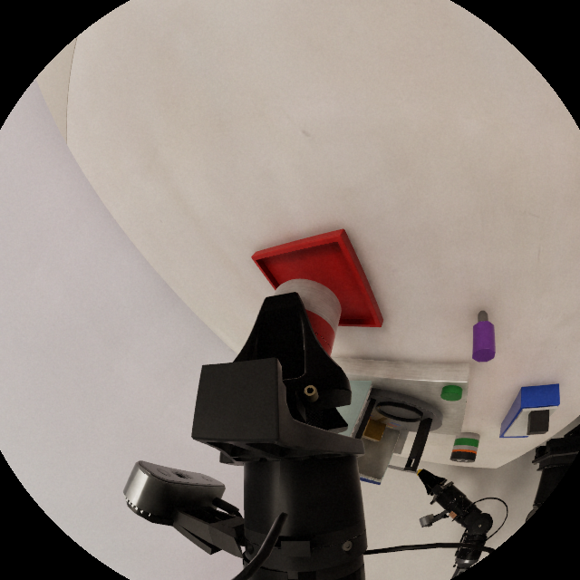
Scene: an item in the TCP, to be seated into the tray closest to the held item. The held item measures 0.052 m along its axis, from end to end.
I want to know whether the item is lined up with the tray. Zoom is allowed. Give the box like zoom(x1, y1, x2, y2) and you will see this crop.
zoom(190, 170, 420, 400)
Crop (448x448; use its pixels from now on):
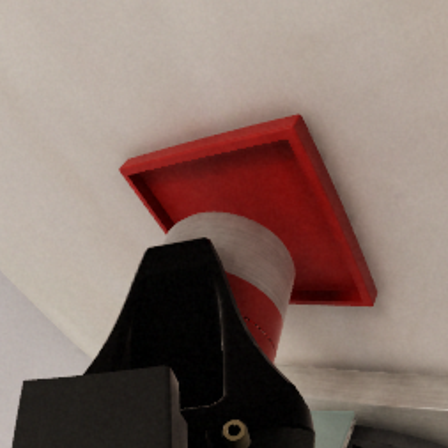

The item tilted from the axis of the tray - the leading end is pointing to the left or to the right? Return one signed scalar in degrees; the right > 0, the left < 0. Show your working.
Leading end at [230, 258]
10 mm back along its center line: [223, 278]
If it were straight, that would be at [218, 277]
The difference has a component of 4.0 px to the right
At about 2.66 px/mm, that's 4.0 / 2.66 = 1.5 mm
Its rear end leans asin(1.5 / 10) = 9° that way, so its leading end points to the left
Final answer: -9

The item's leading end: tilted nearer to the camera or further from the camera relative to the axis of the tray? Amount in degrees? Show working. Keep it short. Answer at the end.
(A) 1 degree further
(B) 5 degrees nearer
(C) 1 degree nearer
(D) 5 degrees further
If it were straight, the item would be seen about 57° from end-on
It's seen about 52° from end-on
Its rear end leans 57 - 52 = 5° nearer to the camera, so its leading end points further from the camera
Final answer: D

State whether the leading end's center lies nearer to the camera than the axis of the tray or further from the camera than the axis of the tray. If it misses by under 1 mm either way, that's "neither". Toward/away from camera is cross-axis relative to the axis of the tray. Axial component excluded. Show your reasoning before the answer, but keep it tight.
Leading end at [230, 258], tray at [243, 237]
Gap along the axis ≈ 16.3 mm
Pushed straight in, it lands at [247, 229]
Its miss has a component of 8.3 px nearer to the camera
Scale that way ≈ 1.46 px/mm
Offset = 8.3 / 1.46 = 5.7 mm
Final answer: nearer

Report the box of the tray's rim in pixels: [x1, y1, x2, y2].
[126, 137, 363, 302]

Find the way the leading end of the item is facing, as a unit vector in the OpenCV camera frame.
[0.31, -0.70, 0.64]

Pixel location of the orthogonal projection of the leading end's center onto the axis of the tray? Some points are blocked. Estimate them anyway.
[227, 265]
